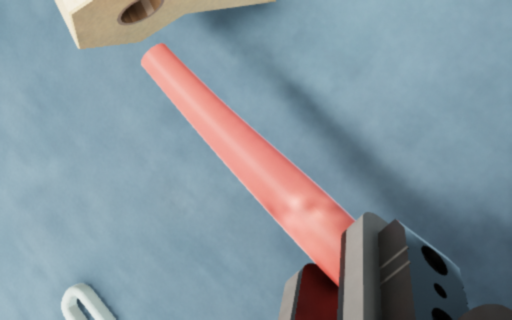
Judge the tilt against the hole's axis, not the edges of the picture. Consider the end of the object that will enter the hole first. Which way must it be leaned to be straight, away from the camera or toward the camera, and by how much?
Toward the camera, 7°

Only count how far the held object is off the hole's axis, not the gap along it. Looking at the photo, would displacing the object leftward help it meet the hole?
No

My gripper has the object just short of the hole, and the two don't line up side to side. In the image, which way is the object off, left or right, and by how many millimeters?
Left, 2.2 mm

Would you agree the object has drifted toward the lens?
No

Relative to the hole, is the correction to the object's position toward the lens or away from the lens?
Toward the lens

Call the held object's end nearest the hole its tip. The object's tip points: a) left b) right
a

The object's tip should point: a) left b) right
b
